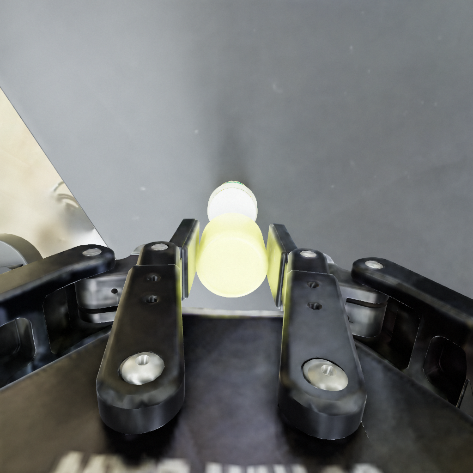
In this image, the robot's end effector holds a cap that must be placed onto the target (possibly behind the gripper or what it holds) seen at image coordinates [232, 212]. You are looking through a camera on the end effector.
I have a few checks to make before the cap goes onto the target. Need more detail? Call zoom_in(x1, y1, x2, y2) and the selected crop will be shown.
zoom_in(150, 120, 340, 310)
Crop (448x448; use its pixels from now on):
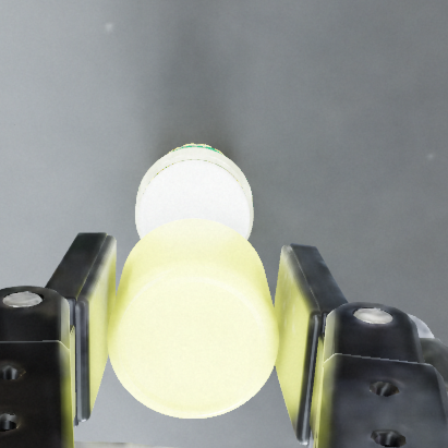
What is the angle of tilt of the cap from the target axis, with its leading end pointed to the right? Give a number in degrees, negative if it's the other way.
0
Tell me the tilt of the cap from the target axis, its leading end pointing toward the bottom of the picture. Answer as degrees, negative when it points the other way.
-8
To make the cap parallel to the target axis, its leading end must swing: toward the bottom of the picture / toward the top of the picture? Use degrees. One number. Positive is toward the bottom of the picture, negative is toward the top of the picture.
+8
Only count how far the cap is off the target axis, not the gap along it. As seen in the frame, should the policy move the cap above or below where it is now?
Above
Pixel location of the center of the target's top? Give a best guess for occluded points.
[194, 217]
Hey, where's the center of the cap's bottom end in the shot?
[193, 288]
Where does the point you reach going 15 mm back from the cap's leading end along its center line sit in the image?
[193, 315]
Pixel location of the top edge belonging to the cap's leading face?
[193, 218]
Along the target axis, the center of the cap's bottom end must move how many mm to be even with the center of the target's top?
Can't tell exactly from nearly end-on: roughly 6 to 23 mm. A look from the side would settle it.
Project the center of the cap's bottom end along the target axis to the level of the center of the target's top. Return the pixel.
[193, 279]
